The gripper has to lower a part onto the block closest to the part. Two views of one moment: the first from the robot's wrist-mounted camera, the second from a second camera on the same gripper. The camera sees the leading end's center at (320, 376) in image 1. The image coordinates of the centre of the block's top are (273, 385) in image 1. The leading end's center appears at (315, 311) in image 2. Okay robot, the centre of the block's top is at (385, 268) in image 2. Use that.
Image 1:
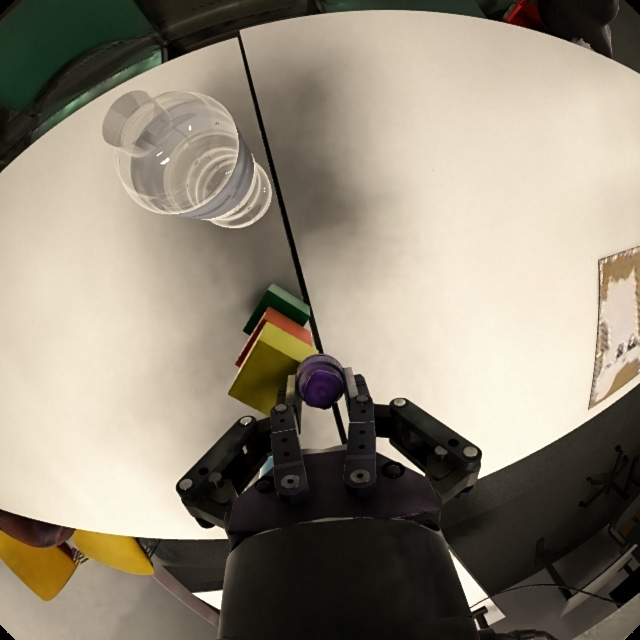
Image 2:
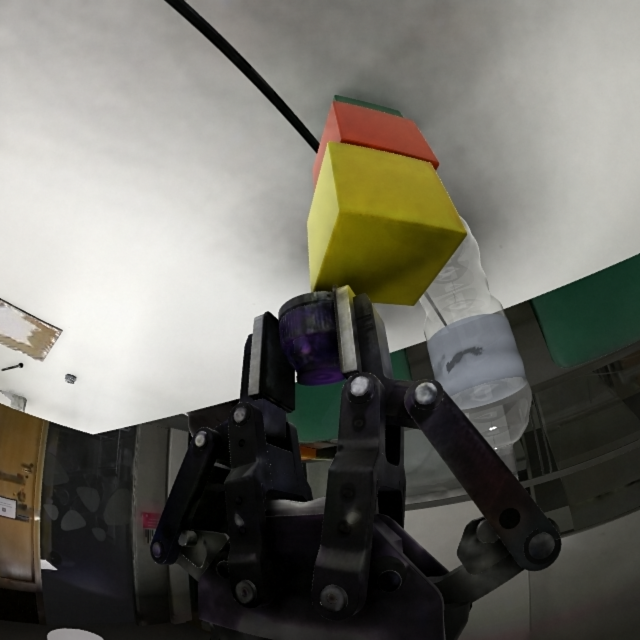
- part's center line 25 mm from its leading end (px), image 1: (321, 390)
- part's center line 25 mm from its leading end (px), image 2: (322, 367)
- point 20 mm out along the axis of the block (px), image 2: (395, 311)
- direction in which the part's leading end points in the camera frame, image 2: [-0.11, -0.88, 0.46]
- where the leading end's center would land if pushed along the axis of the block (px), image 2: (315, 300)
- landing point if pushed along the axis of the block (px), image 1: (319, 372)
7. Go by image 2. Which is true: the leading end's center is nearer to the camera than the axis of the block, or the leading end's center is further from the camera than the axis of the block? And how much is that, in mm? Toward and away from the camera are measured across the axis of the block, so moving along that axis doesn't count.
further, 15.5 mm
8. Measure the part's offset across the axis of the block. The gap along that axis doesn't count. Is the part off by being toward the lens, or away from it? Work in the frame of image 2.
Away from the lens, 15.5 mm.
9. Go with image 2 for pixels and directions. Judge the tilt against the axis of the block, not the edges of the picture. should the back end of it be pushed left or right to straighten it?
left
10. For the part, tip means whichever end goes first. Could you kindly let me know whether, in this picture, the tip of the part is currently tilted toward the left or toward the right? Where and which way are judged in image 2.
The tip is tilted toward the left.
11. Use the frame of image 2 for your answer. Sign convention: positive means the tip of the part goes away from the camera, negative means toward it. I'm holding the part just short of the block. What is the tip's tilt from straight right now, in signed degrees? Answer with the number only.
-4
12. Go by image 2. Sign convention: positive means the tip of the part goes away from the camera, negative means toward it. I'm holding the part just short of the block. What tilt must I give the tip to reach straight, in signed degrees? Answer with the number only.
4
